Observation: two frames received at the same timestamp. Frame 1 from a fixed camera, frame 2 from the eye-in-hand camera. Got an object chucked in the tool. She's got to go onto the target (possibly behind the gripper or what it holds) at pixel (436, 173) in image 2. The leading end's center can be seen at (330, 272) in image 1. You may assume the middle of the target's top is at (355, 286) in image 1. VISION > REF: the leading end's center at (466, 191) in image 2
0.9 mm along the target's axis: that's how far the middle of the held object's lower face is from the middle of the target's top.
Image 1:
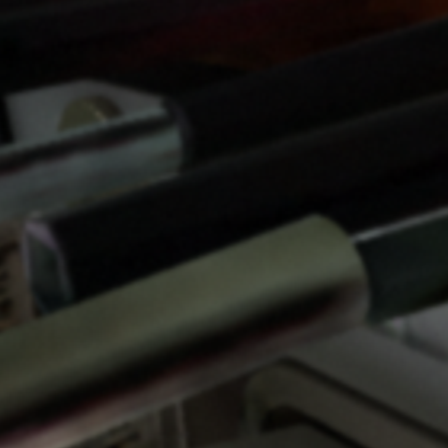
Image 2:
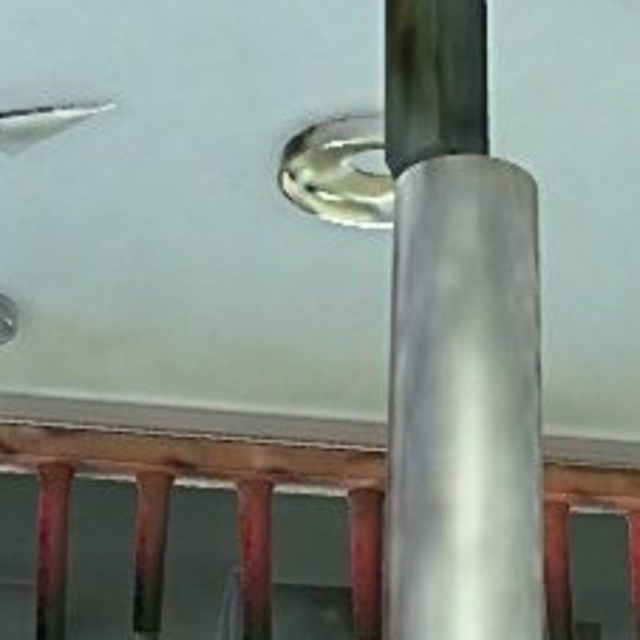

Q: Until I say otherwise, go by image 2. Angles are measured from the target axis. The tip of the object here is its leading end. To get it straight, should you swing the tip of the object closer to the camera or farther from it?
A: closer

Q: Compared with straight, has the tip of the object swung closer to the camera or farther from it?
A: farther

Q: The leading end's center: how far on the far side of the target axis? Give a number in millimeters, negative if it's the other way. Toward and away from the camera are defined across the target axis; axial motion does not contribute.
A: +1.6

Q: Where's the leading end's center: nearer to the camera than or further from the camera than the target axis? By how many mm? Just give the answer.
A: further, 1.6 mm

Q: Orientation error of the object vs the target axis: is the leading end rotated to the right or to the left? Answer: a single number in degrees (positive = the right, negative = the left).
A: 0
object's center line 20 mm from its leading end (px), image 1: (166, 337)
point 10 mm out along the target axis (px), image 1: (273, 310)
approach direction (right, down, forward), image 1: [0.90, -0.24, 0.36]
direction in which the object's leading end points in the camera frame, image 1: [0.88, -0.32, 0.35]
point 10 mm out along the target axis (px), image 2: (433, 281)
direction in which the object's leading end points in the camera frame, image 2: [0.00, -0.92, 0.38]
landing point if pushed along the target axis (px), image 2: (466, 181)
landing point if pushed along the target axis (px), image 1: (337, 270)

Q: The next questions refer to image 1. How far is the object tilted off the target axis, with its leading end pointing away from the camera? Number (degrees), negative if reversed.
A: -1
